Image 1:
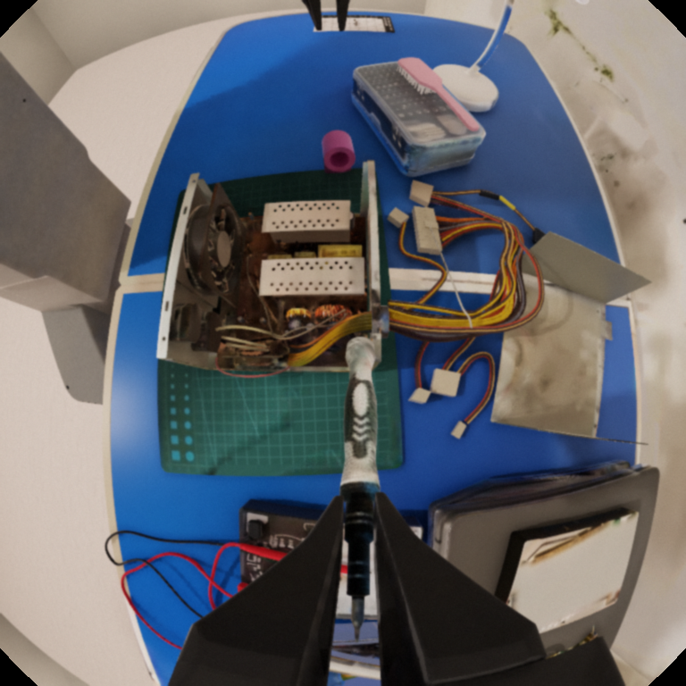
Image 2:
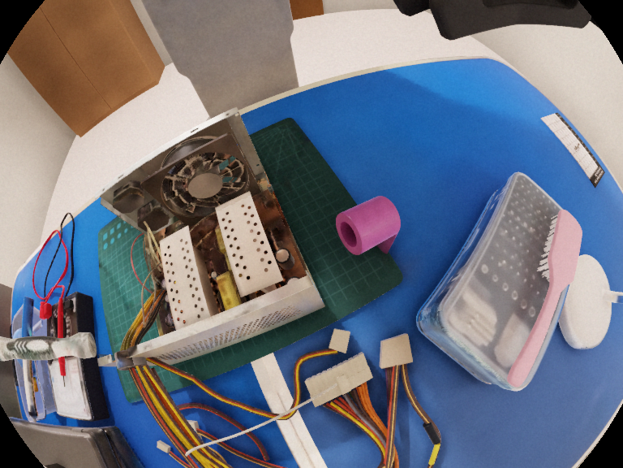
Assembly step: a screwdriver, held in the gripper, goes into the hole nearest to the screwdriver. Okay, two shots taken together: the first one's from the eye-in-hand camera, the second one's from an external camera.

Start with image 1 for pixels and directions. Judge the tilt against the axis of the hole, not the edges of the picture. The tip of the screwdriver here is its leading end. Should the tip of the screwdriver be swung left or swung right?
It should be swung left.
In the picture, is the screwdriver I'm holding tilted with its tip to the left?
No
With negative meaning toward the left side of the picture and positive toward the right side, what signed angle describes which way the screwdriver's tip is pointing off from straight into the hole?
+5°
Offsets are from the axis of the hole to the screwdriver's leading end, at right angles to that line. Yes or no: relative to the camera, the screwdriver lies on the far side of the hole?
No
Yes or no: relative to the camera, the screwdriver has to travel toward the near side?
No
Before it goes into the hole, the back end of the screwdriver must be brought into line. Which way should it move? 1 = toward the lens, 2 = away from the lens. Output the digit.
2
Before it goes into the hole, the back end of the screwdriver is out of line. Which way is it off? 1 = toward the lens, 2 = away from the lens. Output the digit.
1
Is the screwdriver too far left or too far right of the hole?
left
